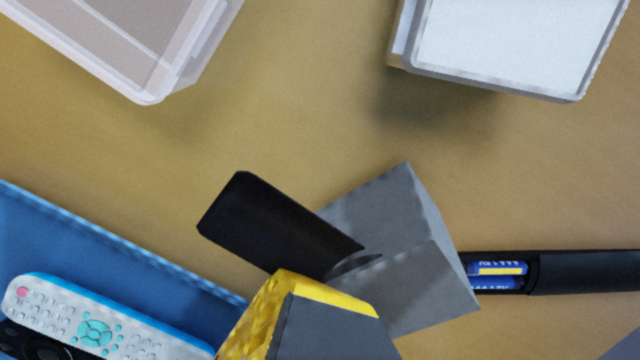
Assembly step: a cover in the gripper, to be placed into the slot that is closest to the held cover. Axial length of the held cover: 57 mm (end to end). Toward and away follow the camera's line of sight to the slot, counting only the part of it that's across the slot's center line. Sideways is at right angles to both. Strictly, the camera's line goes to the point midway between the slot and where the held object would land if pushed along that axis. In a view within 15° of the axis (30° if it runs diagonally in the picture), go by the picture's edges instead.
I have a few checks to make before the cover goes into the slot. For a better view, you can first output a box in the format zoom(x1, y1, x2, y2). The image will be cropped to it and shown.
zoom(180, 100, 440, 360)
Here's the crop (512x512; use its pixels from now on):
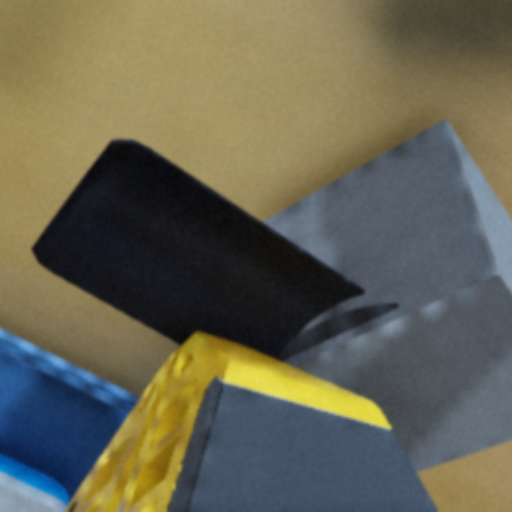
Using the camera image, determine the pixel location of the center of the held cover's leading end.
[306, 332]
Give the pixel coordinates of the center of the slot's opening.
[325, 330]
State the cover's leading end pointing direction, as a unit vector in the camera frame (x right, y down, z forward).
[0.79, 0.55, 0.28]
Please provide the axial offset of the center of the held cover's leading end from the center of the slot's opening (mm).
6
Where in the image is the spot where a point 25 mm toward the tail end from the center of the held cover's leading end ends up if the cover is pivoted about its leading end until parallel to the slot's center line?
[236, 248]
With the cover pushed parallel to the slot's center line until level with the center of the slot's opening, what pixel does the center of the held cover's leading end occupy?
[321, 349]
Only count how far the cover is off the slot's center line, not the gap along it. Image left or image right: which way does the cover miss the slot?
Image left
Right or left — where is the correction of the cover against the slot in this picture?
Right
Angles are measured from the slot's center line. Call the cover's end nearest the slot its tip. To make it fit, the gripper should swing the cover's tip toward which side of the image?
Left
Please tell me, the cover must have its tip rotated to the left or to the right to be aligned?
To the left.
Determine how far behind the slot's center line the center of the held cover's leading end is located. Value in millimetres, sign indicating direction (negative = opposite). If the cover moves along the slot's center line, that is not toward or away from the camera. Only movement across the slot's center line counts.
-5
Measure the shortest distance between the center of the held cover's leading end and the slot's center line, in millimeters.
6
